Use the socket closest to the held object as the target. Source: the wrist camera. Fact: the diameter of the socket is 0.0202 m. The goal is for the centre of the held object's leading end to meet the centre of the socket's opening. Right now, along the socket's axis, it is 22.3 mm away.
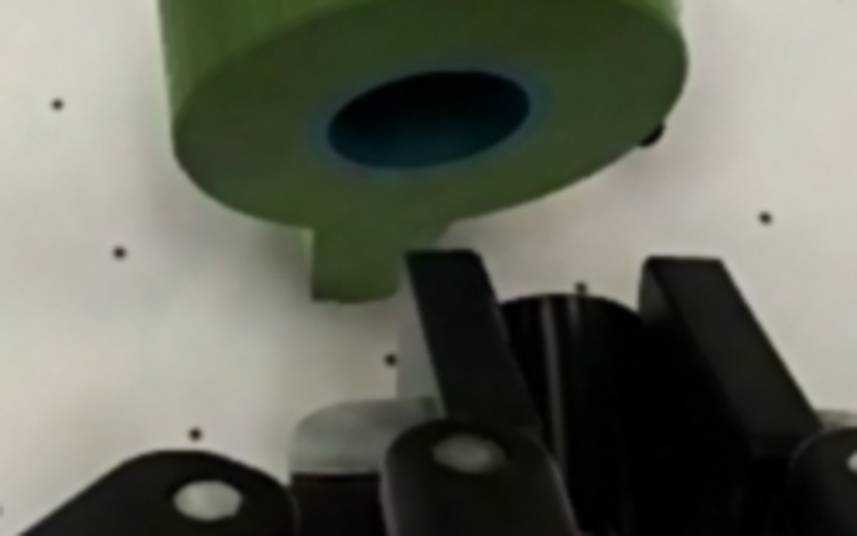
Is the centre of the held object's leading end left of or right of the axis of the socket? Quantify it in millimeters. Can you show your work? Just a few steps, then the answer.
Leading end at (553, 324), socket at (428, 122)
Gap along the axis ≈ 22.3 mm
Pushed straight in, it lands at (510, 118)
Its miss has a component of 82.1 px right
Scale that way ≈ 10.2 px/mm
Offset = 82.1 / 10.2 = 8.0 mm
Final answer: 8.0 mm right
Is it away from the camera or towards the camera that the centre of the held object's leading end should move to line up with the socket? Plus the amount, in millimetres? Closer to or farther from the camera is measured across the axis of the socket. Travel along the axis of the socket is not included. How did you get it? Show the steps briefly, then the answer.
Leading end at (553, 324), socket at (428, 122)
Gap along the axis ≈ 22.3 mm
Pushed straight in, it lands at (510, 118)
Its miss has a component of 11.8 px away from the camera
Scale that way ≈ 4.55 px/mm
Offset = 11.8 / 4.55 = 2.6 mm
Final answer: 2.6 mm towards
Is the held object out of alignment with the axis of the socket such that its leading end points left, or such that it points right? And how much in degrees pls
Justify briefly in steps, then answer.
Leading end at (553, 324)
10 mm back along its center line: (561, 425)
If it were straight, that would be at (574, 424)
The difference has a component of 13.6 px left
At about 11.13 px/mm, that's 13.6 / 11.13 = 1.2 mm
Its back end leans asin(1.2 / 10) = 7° that way, so its leading end points right
Final answer: 7° right
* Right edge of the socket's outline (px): (529, 102)
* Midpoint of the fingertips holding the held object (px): (553, 350)
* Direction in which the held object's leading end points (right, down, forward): [0.04, -0.89, 0.45]
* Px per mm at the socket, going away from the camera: 4.6
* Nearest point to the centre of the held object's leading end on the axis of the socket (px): (466, 329)
